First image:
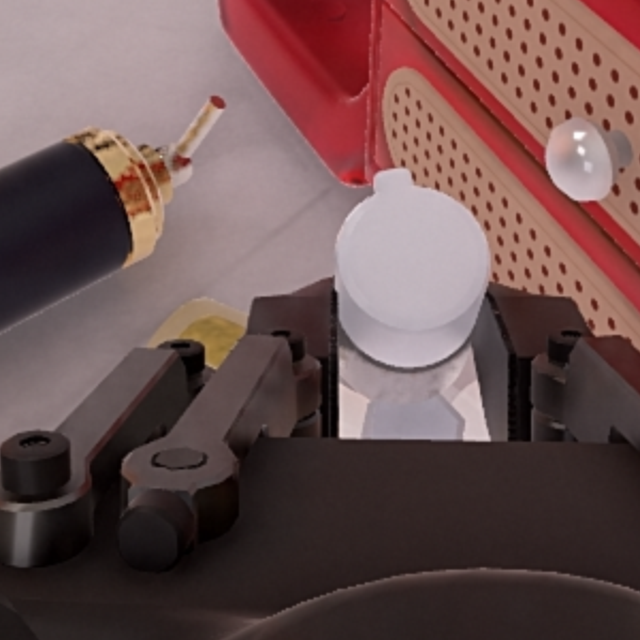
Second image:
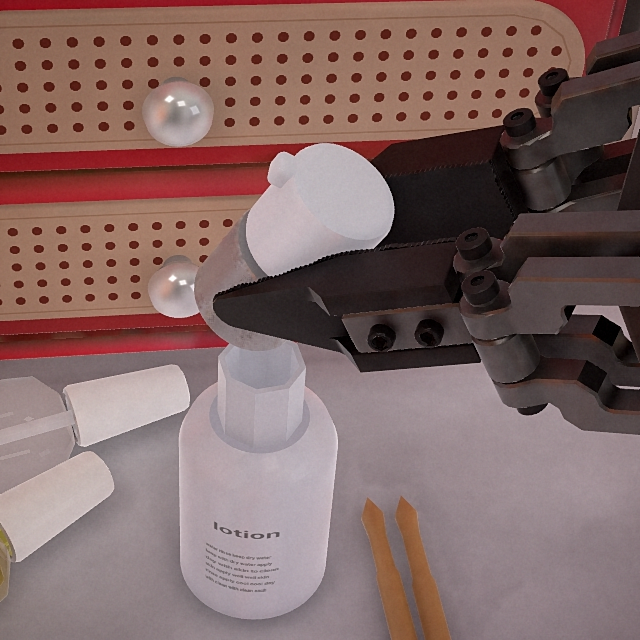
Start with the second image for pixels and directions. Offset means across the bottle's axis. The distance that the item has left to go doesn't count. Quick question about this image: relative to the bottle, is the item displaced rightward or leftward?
It's displaced leftward.
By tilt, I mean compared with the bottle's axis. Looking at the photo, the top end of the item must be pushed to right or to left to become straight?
left
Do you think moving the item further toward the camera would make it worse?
Yes
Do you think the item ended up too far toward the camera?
Yes
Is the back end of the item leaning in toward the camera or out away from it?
toward
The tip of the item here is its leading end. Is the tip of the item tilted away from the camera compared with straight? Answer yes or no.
yes
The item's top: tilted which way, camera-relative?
Toward the camera.
